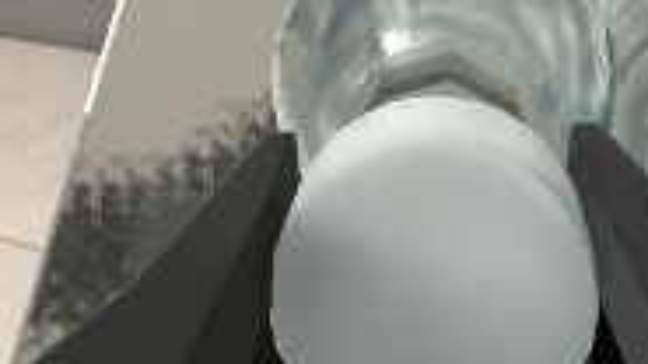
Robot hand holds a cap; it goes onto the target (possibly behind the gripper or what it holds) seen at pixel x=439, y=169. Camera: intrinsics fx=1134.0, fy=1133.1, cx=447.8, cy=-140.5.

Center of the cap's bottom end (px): (436, 241)
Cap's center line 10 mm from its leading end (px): (434, 283)
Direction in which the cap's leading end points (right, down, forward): [0.01, -0.04, 1.00]
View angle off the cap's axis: 21°
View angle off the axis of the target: 16°
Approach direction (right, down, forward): [0.01, -0.01, 1.00]
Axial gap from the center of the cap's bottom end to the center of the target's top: 19 mm
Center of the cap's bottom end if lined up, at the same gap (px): (435, 225)
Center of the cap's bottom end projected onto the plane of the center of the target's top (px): (440, 182)
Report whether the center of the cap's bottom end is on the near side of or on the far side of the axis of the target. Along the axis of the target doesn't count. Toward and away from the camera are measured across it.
Far side
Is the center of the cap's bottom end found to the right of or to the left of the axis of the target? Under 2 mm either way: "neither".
neither
